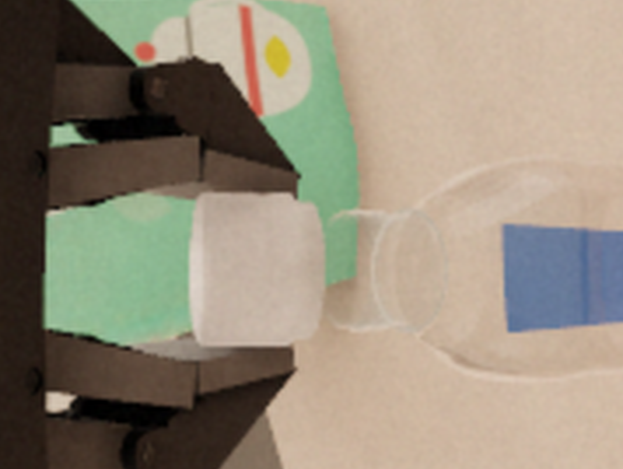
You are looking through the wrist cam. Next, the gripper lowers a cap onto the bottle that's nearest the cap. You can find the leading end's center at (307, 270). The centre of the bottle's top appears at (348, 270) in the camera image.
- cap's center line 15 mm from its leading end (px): (239, 269)
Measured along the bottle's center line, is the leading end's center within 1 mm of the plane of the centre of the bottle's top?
no
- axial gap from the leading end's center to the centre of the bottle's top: 8.8 mm
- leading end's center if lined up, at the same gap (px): (313, 270)
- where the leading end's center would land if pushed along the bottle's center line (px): (342, 270)
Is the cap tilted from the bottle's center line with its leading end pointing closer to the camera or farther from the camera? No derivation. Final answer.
closer
